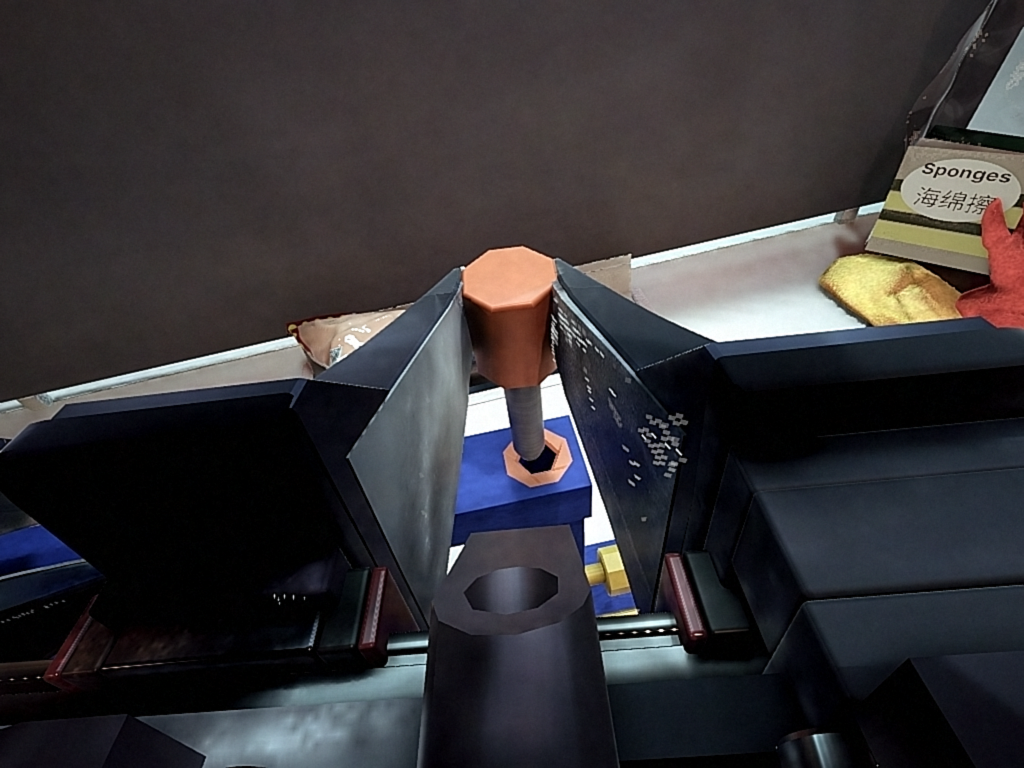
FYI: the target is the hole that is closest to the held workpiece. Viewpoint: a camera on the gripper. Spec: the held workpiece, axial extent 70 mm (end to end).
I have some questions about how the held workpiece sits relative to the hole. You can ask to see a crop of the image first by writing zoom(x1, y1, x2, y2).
zoom(450, 330, 640, 520)
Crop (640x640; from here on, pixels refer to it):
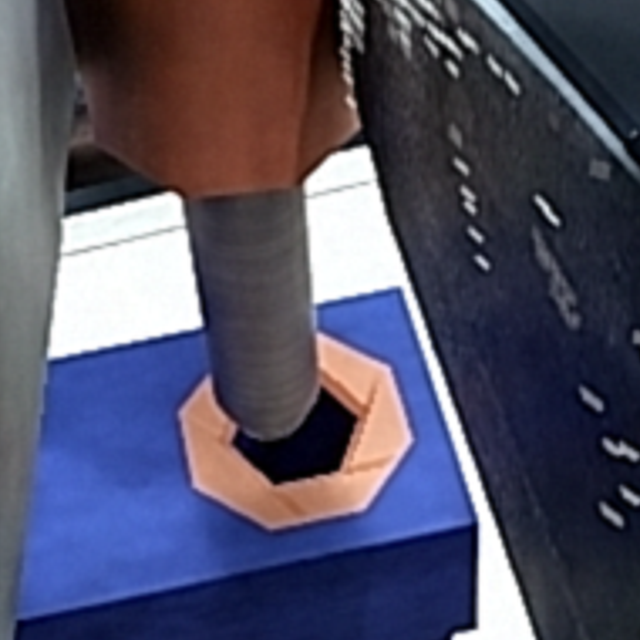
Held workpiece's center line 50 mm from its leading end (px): x=224, y=40
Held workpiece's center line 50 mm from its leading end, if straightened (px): x=210, y=16
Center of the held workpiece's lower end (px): x=269, y=411
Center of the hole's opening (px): x=293, y=425
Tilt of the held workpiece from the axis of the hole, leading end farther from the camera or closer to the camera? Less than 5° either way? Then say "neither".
neither
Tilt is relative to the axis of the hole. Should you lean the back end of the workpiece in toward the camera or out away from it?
away
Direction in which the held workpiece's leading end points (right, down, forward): [0.09, 0.63, 0.77]
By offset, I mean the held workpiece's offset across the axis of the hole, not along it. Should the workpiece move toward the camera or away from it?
away
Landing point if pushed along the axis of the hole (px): x=277, y=466
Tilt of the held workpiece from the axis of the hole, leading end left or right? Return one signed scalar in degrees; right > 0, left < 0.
-0.9
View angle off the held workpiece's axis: 31.5°
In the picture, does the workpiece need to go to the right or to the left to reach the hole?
It needs to go to the right.
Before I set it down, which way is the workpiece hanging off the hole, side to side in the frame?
Left
